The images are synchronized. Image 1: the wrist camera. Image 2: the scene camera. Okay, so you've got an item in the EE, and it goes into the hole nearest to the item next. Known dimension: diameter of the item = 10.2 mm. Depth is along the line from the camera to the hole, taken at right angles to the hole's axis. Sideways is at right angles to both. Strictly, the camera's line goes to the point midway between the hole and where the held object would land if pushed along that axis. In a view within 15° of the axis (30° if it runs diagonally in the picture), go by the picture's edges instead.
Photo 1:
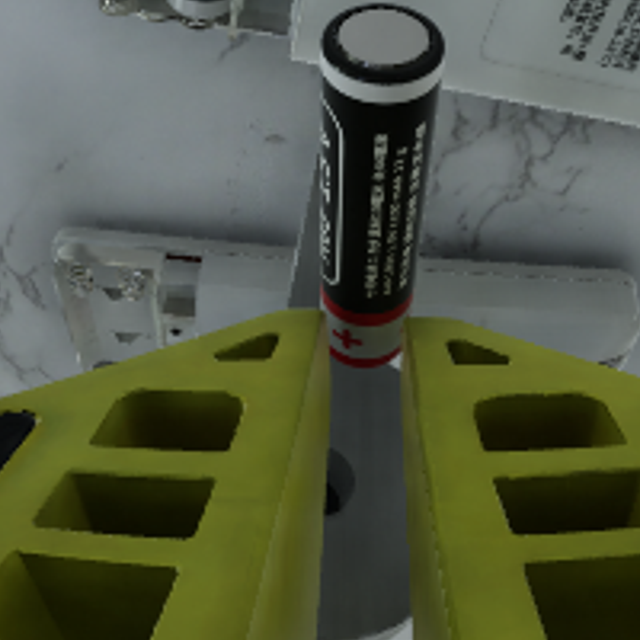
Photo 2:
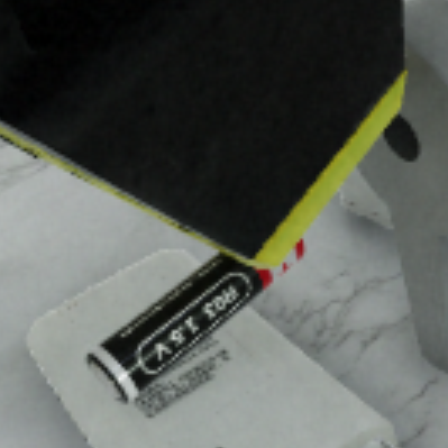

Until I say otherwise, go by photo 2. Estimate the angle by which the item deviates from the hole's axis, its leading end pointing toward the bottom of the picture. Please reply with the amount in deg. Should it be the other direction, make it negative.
-6.5

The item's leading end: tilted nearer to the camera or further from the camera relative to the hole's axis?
Further

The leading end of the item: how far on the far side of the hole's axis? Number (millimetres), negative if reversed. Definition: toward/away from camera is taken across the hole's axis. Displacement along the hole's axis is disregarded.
4.2

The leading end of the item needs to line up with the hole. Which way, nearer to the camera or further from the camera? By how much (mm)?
4.2 mm nearer
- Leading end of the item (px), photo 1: (363, 338)
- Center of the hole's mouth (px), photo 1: (315, 479)
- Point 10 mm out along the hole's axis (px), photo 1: (328, 450)
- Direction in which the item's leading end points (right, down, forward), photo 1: [-0.03, 0.72, 0.70]
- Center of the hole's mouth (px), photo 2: (400, 136)
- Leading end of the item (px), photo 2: (290, 231)
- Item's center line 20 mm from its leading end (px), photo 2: (211, 295)
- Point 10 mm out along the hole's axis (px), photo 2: (361, 160)
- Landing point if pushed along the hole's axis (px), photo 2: (402, 161)
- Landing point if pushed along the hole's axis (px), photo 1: (321, 441)
